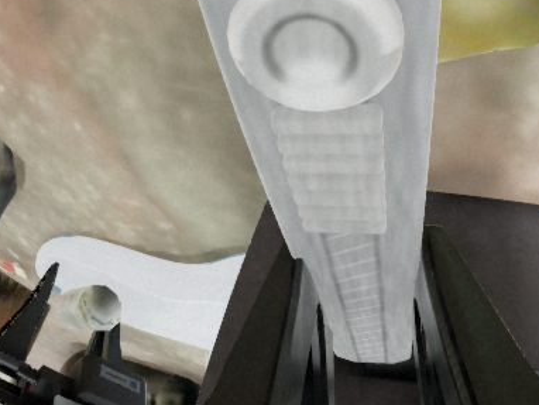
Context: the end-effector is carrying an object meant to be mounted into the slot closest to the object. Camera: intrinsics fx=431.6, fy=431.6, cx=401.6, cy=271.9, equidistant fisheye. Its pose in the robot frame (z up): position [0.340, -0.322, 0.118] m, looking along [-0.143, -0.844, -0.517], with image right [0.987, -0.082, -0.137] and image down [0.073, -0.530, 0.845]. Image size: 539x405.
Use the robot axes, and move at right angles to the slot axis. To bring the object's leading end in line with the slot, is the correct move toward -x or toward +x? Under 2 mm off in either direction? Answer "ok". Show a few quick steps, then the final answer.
Move to the right ≈ 5.6 mm, along [0.96, -0.08, -0.26]
Move away from the viewer ≈ -4.1 mm, along [-0.26, 0.02, -0.97]
x: 5.6 × 0.96 + -4.1 × -0.26 = 6.4 mm
Answer: +x
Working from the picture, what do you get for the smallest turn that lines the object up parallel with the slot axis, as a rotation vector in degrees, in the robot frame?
[-4, 0, 1]
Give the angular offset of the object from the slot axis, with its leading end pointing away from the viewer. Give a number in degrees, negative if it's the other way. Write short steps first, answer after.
Leading end at (374,353)
50 mm back along its center line: (361,272)
If it were straight, that would be at (358,257)
The difference has a component of 15.4 px toward the viewer
At about 4.56 px/mm, that's 15.4 / 4.56 = 3.4 mm
Its back end leans asin(3.4 / 50) = 4° that way, so its leading end points away from the viewer
Answer: 4
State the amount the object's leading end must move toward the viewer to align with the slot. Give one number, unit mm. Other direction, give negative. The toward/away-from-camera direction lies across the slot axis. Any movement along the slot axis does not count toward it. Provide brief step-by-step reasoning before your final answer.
Leading end at (374,353), slot at (395,367)
Gap along the axis ≈ 2.5 mm
Pushed straight in, it lands at (374,356)
Its miss has a component of 13.3 px away from the viewer
Scale that way ≈ 3.21 px/mm
Offset = 13.3 / 3.21 = 4.1 mm
Answer: 4.1
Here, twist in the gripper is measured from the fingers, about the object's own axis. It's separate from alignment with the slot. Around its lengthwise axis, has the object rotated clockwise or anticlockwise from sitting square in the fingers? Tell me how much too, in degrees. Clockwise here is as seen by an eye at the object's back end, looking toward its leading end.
8° clockwise
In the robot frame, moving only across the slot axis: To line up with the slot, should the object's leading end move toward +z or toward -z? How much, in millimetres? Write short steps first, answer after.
Move to the right ≈ 5.6 mm, along [0.96, -0.08, -0.26]
Move away from the viewer ≈ -4.1 mm, along [-0.26, 0.02, -0.97]
z: 5.6 × -0.26 + -4.1 × -0.97 = 2.5 mm
Answer: 2.5 mm +z
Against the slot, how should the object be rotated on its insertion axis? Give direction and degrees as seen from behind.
Clockwise 6°
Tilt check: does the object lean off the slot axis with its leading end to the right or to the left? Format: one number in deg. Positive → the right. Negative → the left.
0
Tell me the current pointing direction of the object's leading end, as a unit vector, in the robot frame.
[-0.11, -0.99, -0.06]
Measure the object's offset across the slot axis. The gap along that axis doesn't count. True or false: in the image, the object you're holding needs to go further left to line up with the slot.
False
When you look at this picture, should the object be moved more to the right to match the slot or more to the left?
right
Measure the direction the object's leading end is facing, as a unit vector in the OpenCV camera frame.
[-0.01, 0.47, 0.89]
